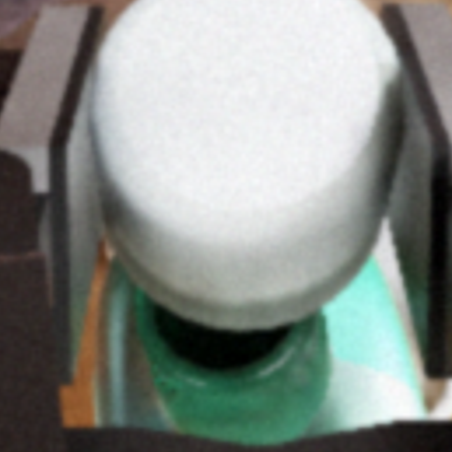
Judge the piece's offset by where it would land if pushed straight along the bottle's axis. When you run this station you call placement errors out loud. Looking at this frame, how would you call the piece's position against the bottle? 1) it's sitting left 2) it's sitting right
2
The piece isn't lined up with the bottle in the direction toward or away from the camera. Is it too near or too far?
Too far
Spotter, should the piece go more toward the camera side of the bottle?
Yes
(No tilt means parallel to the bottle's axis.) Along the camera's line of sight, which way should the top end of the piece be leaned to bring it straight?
Away from the camera
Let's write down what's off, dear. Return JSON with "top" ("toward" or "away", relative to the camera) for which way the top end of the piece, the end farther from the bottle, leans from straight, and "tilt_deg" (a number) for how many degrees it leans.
{"top": "toward", "tilt_deg": 7}
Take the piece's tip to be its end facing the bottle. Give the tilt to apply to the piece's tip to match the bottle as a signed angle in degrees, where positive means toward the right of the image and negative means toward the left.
+5°
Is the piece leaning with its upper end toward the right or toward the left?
Its upper end is leaning toward the right.
